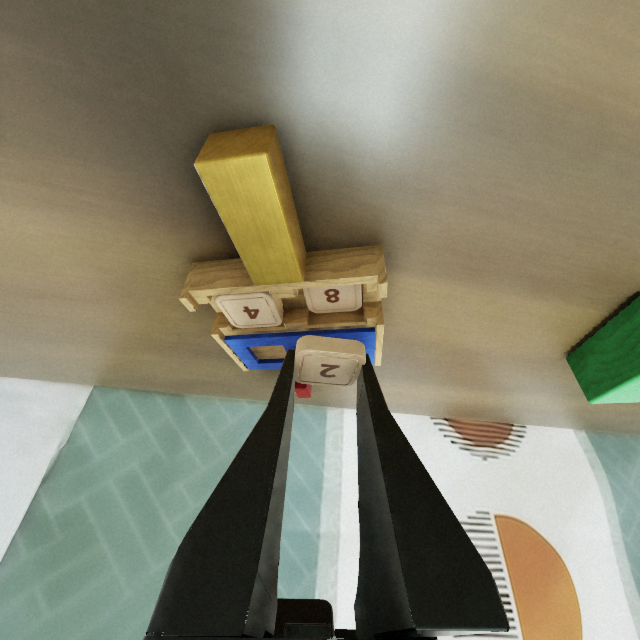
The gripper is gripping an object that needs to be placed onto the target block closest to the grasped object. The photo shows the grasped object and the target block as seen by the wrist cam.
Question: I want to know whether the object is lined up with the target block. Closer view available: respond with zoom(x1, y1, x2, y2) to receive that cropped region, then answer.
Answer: zoom(210, 220, 380, 390)
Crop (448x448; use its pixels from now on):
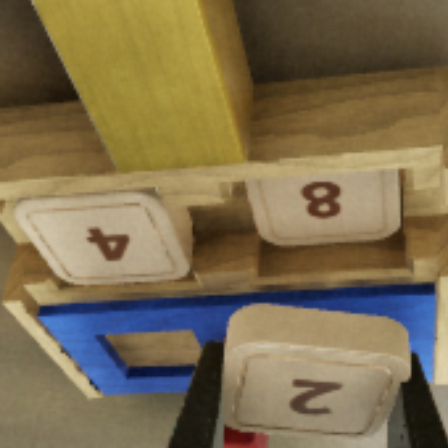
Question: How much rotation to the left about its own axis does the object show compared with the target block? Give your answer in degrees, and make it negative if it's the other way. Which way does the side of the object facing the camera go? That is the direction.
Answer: -17
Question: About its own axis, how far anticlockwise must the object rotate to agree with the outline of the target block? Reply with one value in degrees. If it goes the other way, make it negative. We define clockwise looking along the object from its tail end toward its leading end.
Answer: +17
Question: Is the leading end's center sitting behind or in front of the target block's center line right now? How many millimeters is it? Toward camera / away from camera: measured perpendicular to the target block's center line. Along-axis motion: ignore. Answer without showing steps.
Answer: behind, 2 mm
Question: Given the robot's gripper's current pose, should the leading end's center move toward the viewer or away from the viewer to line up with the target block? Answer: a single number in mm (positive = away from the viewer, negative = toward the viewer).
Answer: -2
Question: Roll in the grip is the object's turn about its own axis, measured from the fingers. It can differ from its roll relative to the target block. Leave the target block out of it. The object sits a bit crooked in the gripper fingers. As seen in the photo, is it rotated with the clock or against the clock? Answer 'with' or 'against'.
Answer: with
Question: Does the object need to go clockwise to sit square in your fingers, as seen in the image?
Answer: No
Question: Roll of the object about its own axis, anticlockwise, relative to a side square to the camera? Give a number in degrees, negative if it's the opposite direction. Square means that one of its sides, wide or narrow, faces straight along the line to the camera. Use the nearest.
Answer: -10
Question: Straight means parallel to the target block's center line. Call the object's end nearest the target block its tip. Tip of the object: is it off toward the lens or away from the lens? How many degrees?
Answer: Away from the lens, 5°
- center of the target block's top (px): (323, 201)
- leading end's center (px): (309, 357)
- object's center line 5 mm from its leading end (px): (309, 384)
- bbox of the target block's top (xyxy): [233, 142, 401, 249]
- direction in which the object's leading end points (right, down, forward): [0.02, -0.77, 0.63]
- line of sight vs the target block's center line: 51°
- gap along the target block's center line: 32 mm
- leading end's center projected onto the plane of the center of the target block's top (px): (310, 206)
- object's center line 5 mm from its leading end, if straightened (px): (309, 385)
